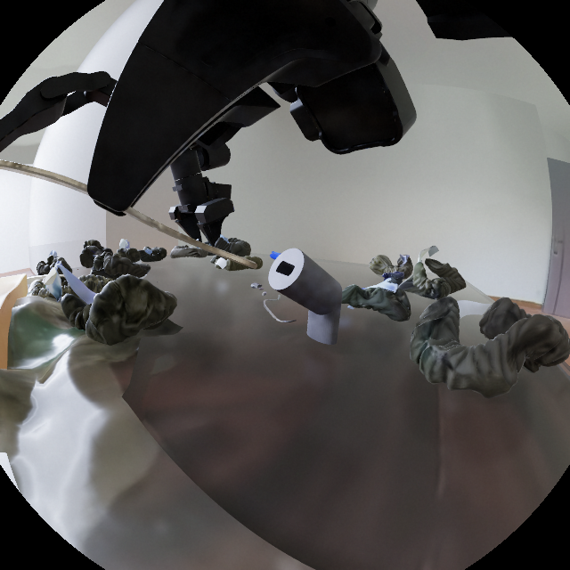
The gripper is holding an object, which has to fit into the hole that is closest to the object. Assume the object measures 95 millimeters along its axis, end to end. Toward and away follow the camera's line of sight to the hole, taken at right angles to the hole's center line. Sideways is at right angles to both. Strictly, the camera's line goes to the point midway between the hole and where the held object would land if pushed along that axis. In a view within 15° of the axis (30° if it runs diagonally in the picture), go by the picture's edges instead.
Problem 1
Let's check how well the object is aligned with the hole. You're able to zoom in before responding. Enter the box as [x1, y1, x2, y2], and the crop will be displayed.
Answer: [150, 170, 300, 320]
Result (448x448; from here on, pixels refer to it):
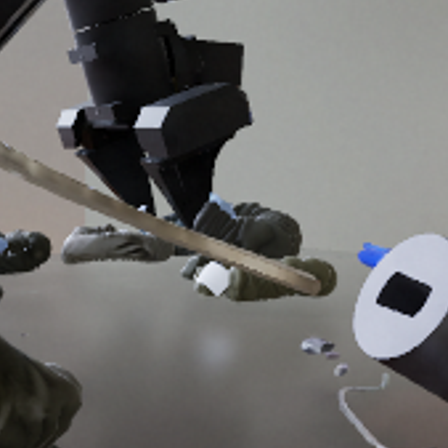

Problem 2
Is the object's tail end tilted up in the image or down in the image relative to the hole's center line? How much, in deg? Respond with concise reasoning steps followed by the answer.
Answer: Leading end at (319,287)
30 mm back along its center line: (50,176)
If it were straight, that would be at (74,131)
The difference has a component of 50.7 px down in the image
At about 11.63 px/mm, that's 50.7 / 11.63 = 4.4 mm
Its tail end leans asin(4.4 / 30) = 8° that way, so its leading end points up in the image
Answer: 8° down

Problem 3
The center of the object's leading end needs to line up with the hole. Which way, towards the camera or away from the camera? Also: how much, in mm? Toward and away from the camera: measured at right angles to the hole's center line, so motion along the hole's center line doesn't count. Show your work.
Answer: Leading end at (319,287), hole at (403,294)
Gap along the axis ≈ 12.5 mm
Pushed straight in, it lands at (397,337)
Its miss has a component of 19.0 px towards the camera
Scale that way ≈ 5.24 px/mm
Offset = 19.0 / 5.24 = 3.6 mm
Answer: 3.6 mm away

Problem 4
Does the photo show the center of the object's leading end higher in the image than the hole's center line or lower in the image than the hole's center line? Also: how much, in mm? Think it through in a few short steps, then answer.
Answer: Leading end at (319,287), hole at (403,294)
Gap along the axis ≈ 12.5 mm
Pushed straight in, it lands at (397,337)
Its miss has a component of 39.4 px down in the image
Scale that way ≈ 8.51 px/mm
Offset = 39.4 / 8.51 = 4.6 mm
Answer: 4.6 mm lower

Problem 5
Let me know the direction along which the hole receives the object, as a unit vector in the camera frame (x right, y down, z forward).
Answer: [0.65, 0.41, 0.64]

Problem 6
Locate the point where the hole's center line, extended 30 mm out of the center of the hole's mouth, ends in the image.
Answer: (202,154)

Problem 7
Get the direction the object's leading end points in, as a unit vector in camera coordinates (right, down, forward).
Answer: [0.72, 0.28, 0.64]
